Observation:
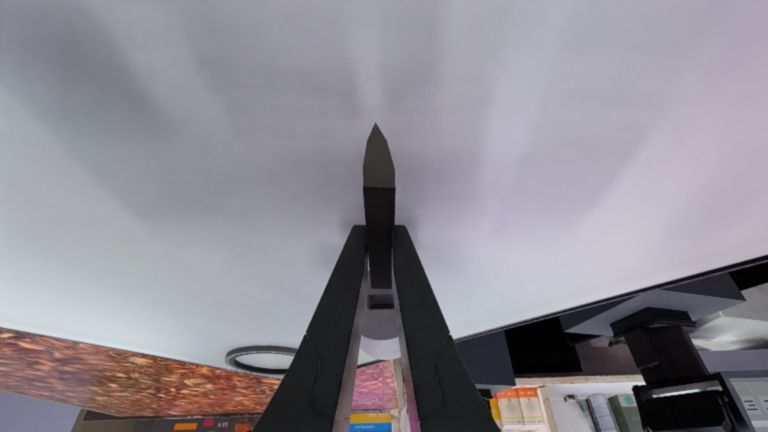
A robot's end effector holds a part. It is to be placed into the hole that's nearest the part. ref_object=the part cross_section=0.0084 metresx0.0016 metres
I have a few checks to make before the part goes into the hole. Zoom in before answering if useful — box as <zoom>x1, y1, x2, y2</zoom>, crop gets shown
<zoom>320, 240, 430, 350</zoom>
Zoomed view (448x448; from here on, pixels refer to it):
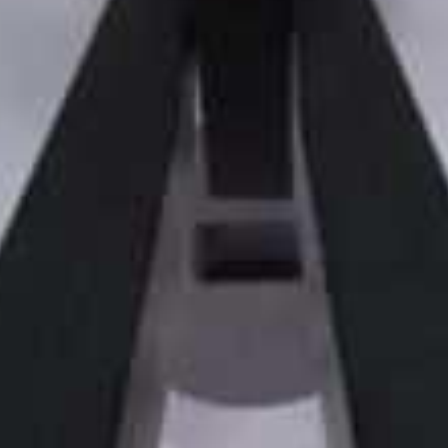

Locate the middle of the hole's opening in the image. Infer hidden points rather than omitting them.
(253, 250)

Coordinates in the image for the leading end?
(251, 192)

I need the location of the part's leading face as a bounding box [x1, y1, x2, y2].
[207, 183, 294, 202]

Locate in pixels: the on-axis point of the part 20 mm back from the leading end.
(249, 92)

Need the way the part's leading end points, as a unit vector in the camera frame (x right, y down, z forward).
[0.00, 0.59, 0.81]

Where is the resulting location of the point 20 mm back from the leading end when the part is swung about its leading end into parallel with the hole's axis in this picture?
(233, 90)

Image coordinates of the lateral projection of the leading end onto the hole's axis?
(236, 153)

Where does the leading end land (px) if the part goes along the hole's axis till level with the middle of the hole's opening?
(267, 287)

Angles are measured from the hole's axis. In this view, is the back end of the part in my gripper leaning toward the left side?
No

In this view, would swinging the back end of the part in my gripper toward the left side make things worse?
No

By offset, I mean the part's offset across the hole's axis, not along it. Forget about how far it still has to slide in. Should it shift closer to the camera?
No

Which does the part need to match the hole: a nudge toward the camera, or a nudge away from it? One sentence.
It needs a nudge away from the camera.

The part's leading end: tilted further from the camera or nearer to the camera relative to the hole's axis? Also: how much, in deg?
1° further

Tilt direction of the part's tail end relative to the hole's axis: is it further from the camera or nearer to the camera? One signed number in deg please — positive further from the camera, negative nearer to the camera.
-1

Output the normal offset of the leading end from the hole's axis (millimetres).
4.5
